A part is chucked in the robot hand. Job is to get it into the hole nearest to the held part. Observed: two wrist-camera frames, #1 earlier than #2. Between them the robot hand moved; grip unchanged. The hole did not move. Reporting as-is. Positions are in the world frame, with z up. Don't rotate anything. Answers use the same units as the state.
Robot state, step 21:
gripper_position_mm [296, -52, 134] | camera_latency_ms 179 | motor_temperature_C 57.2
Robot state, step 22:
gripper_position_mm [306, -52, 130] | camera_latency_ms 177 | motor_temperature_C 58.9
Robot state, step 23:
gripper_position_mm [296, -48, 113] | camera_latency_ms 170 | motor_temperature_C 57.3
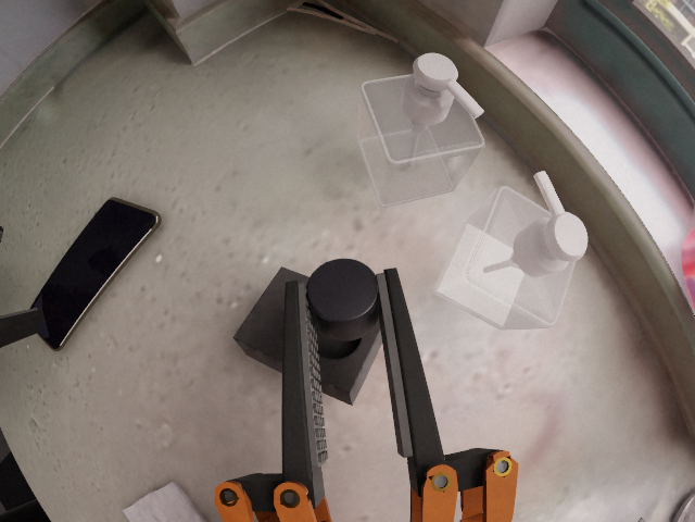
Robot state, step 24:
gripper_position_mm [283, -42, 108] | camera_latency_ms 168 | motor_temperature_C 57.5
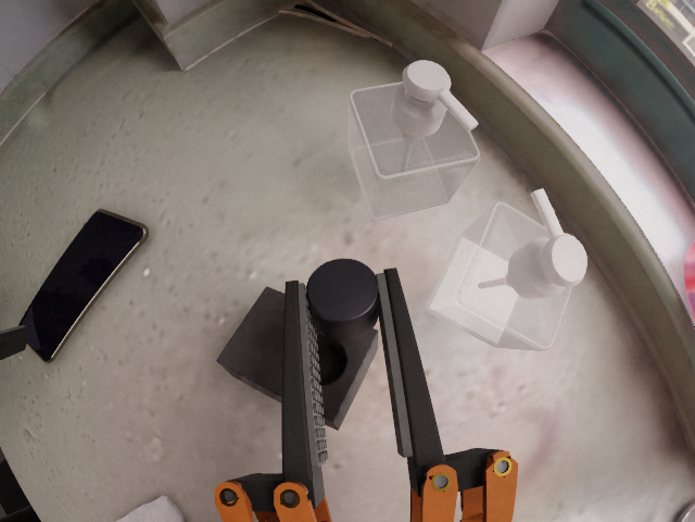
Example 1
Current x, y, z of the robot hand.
[283, -42, 108]

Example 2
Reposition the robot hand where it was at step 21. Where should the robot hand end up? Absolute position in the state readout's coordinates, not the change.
[296, -52, 134]
